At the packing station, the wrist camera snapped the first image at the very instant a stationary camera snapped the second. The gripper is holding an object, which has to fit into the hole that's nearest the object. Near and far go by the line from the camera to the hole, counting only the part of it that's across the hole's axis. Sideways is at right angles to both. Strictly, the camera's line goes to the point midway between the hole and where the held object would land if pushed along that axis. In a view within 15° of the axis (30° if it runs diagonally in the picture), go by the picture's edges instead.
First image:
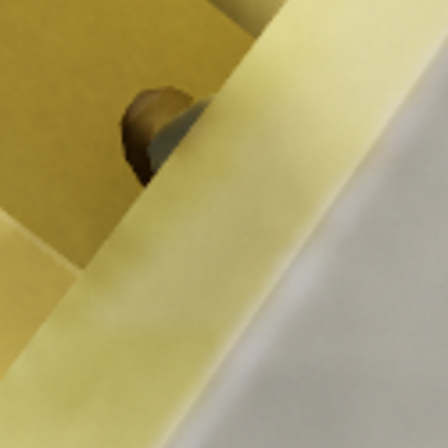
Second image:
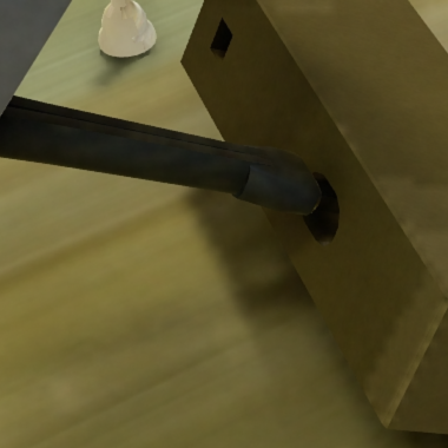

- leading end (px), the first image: (223, 201)
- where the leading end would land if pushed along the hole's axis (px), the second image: (324, 187)
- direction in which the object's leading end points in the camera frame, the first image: [-0.52, 0.39, 0.76]

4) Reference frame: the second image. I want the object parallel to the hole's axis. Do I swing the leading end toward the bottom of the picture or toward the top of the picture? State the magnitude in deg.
up, 1°

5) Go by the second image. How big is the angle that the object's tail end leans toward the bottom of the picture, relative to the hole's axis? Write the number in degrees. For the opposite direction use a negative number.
-1
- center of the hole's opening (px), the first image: (211, 173)
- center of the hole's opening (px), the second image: (319, 207)
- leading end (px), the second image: (309, 185)

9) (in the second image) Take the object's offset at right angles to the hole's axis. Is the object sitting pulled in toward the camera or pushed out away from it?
Pulled in toward the camera, 0.6 mm.

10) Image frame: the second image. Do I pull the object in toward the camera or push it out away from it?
Push it out away from the camera, 0.6 mm.
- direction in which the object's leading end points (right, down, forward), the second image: [0.84, 0.10, 0.54]

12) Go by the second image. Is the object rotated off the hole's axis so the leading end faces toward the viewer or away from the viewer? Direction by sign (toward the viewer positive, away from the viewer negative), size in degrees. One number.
-1
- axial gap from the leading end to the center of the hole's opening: 2.9 mm
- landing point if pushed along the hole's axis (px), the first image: (203, 216)
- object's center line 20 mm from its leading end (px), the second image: (196, 164)

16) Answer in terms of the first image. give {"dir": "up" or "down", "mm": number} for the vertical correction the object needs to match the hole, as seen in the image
{"dir": "up", "mm": 2.0}
